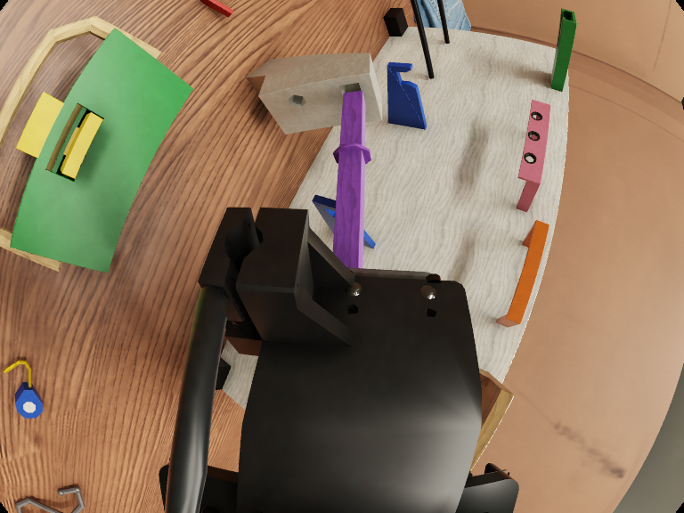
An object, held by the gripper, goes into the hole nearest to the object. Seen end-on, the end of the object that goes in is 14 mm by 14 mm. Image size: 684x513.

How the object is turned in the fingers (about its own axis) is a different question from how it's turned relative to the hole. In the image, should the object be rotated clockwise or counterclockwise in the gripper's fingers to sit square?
clockwise
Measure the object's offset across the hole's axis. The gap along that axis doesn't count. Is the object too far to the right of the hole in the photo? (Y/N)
Y
